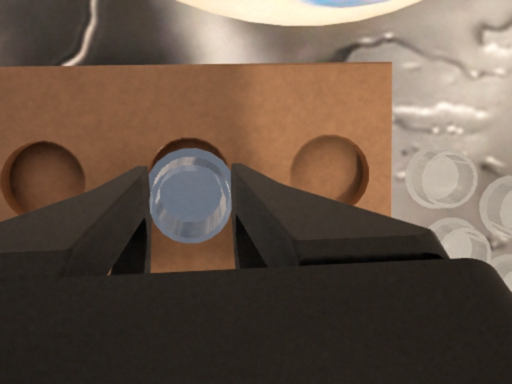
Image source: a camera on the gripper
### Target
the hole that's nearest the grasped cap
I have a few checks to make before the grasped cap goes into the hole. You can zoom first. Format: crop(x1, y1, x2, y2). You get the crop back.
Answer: crop(100, 100, 260, 260)
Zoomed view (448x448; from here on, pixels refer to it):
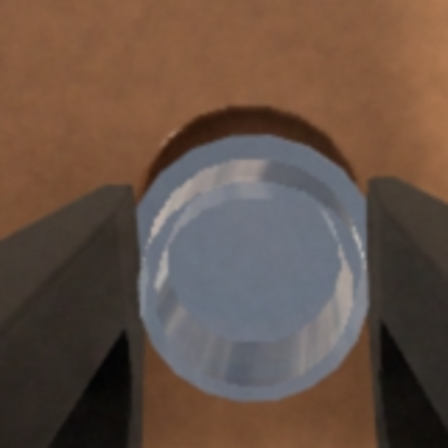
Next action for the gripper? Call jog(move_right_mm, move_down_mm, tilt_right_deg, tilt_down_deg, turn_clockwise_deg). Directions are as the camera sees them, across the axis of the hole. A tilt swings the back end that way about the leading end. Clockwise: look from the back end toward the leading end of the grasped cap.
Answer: jog(-1.6, -0.7, -2, -8, 0)
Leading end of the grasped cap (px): [254, 255]
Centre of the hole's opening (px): [249, 219]
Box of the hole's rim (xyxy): [133, 105, 363, 332]
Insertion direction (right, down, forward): [-0.08, -0.11, 0.99]
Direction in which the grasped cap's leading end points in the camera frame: [-0.10, -0.25, 0.96]
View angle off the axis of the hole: 5°
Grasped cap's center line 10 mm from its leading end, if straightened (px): [250, 267]
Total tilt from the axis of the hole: 8°
